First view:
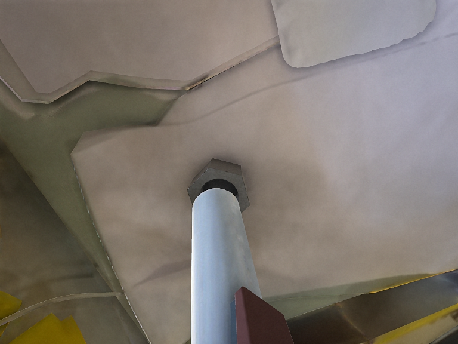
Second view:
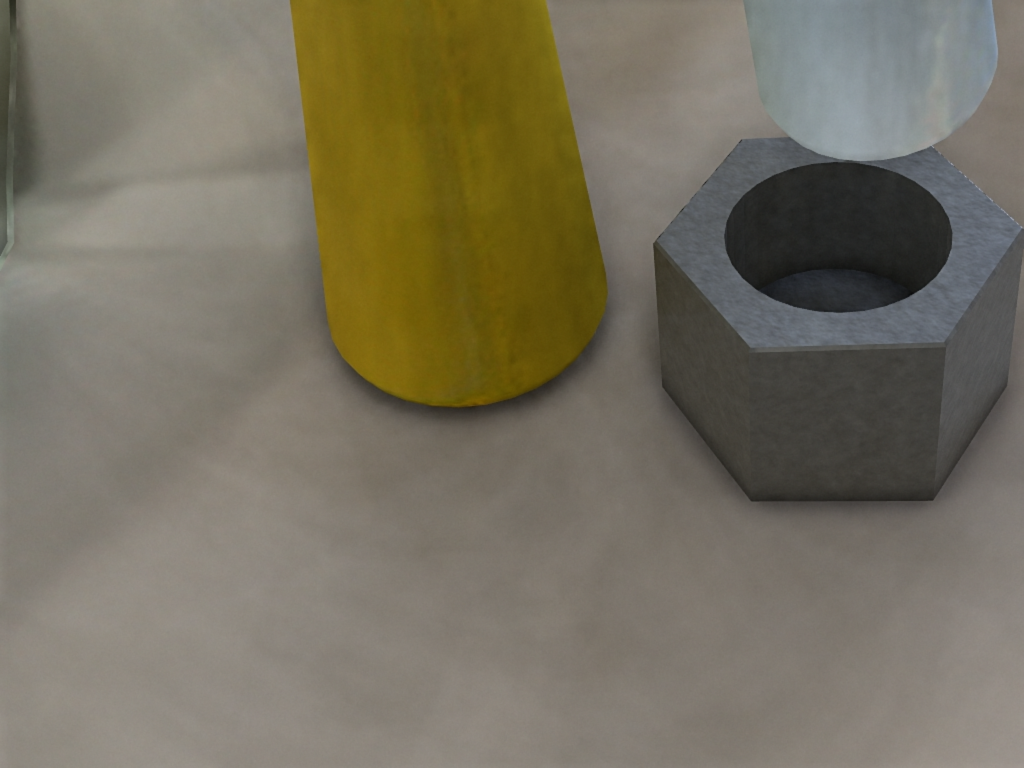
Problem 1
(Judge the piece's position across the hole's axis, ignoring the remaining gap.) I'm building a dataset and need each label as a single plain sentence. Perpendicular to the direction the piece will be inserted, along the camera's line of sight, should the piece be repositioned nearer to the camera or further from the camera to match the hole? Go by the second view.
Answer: It should be repositioned further from the camera.
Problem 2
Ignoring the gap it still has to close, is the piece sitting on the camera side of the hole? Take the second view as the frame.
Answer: Yes
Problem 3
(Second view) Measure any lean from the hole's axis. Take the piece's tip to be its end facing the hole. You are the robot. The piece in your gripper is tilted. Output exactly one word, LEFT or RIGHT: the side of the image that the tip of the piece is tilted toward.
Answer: RIGHT
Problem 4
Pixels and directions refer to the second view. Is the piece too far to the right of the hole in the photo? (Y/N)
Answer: Y
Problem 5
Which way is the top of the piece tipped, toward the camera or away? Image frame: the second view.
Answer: toward
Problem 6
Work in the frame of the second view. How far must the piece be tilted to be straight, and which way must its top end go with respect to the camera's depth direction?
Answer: 6.5 degrees, top end away from the camera
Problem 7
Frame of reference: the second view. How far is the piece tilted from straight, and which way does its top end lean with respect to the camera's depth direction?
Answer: 6.5 degrees, top end toward the camera
